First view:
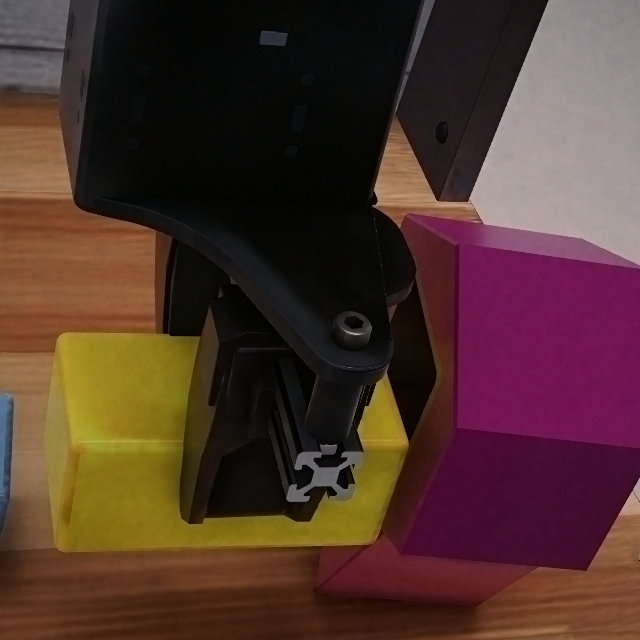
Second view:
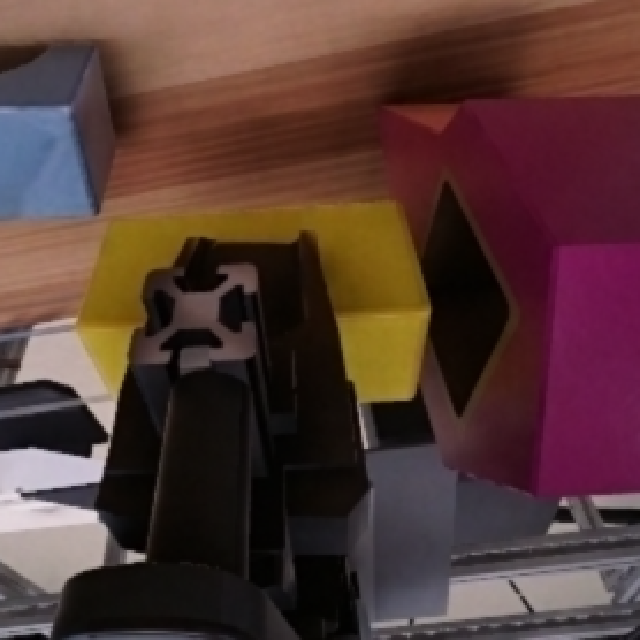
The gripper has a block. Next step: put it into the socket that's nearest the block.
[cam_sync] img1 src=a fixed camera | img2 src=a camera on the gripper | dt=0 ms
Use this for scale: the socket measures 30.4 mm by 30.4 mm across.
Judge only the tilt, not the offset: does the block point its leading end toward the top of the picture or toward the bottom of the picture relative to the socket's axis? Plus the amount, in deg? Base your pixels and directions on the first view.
Up, 6°

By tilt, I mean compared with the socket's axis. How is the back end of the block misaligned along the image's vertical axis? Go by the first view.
Tilted down
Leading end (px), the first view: (377, 440)
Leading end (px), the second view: (409, 299)
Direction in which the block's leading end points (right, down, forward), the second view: [1.00, -0.06, -0.08]

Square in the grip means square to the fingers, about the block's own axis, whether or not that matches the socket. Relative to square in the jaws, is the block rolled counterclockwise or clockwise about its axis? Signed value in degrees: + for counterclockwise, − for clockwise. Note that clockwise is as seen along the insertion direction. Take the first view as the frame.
-2
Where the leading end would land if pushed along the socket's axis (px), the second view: (428, 298)
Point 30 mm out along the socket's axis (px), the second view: (280, 304)
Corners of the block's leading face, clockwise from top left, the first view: (377, 332), (413, 444), (377, 547), (345, 436)
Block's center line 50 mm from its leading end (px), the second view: (160, 312)
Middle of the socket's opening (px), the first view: (400, 377)
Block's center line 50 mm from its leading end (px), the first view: (113, 441)

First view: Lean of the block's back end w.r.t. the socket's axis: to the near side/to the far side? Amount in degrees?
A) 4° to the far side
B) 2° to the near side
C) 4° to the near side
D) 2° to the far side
B

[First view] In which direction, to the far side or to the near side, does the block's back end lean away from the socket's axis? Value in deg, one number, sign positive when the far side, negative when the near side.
-2
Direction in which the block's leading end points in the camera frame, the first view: [0.96, 0.01, 0.28]
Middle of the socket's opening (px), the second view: (451, 297)

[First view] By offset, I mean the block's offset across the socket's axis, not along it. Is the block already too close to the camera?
Yes

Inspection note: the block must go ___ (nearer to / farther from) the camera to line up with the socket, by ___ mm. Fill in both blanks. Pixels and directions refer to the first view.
Farther from, 1.4 mm
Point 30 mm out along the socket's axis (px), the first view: (247, 359)
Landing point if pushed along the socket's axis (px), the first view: (395, 442)
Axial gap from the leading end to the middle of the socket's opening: 3.7 mm
